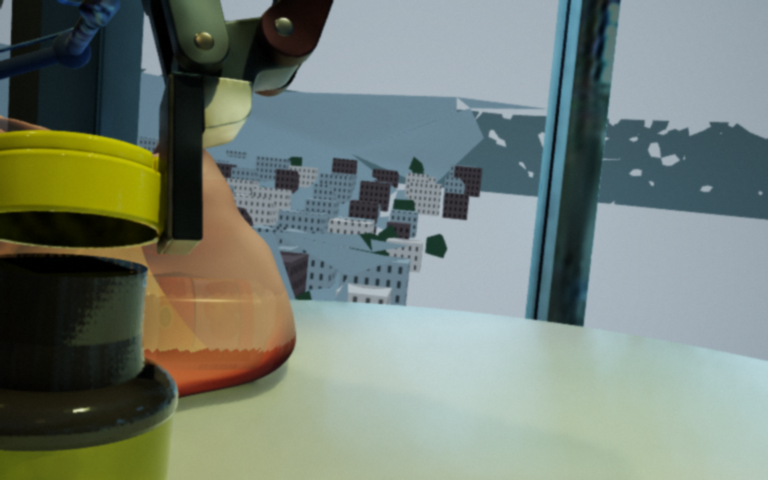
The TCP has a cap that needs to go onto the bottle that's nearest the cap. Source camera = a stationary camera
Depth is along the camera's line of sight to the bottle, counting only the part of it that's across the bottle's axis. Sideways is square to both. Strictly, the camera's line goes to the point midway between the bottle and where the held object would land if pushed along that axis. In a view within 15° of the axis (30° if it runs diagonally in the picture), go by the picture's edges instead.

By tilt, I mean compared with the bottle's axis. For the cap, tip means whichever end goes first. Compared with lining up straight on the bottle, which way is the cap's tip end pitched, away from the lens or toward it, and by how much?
Toward the lens, 18°

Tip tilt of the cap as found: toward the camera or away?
As found, the tip is tilted 18° toward the camera.

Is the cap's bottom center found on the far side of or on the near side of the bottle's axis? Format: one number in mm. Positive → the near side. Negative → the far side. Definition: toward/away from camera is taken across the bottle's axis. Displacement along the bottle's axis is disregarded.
-0.9

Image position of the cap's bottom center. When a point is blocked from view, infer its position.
[68, 231]

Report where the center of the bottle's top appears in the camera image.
[66, 263]

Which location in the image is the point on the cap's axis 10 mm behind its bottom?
[71, 186]

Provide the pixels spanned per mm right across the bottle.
5.1

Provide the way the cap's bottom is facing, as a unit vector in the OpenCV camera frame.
[0.03, 0.98, -0.20]

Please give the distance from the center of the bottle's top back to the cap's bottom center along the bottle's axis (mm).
6.8

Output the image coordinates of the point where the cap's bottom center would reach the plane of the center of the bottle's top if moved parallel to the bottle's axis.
[67, 262]

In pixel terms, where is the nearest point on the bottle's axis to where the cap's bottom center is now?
[68, 232]
